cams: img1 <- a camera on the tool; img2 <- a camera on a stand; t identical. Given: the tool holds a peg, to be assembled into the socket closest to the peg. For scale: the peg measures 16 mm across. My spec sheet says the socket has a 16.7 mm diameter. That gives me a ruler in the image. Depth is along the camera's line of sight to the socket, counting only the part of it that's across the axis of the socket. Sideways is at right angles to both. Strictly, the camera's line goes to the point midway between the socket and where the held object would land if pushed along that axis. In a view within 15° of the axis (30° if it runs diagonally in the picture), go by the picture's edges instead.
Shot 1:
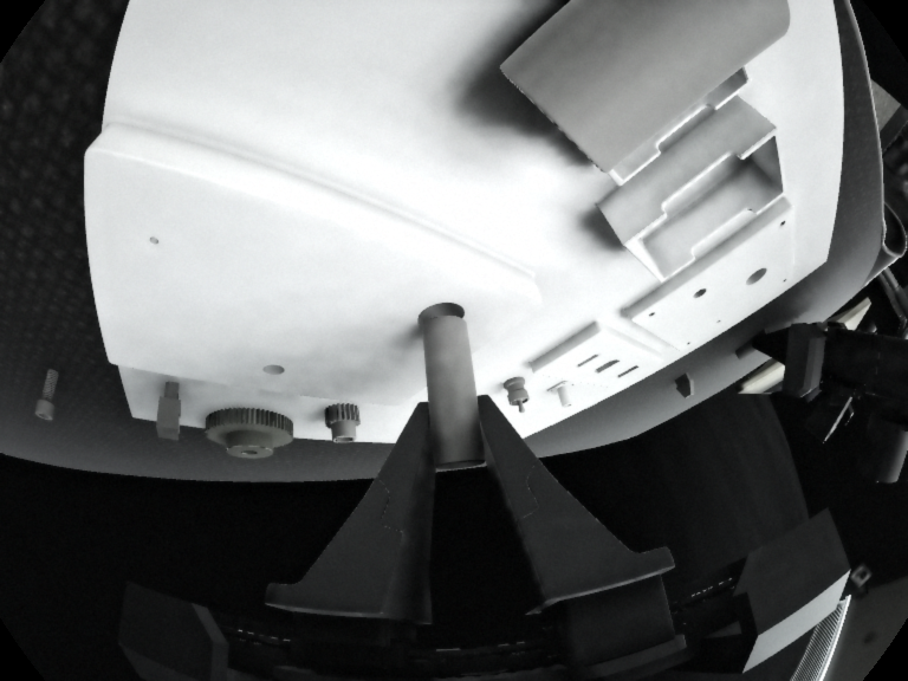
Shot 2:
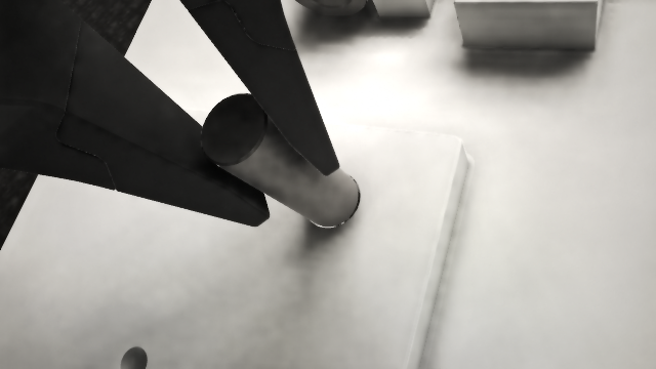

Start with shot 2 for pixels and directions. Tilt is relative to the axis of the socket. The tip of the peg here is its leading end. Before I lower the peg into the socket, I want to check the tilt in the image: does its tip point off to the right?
Yes

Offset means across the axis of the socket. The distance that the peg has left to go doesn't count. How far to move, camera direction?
1.8 mm away from the camera.

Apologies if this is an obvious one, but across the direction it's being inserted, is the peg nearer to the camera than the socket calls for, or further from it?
nearer

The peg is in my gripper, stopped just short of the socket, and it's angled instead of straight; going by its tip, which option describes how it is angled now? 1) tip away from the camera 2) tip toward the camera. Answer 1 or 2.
1
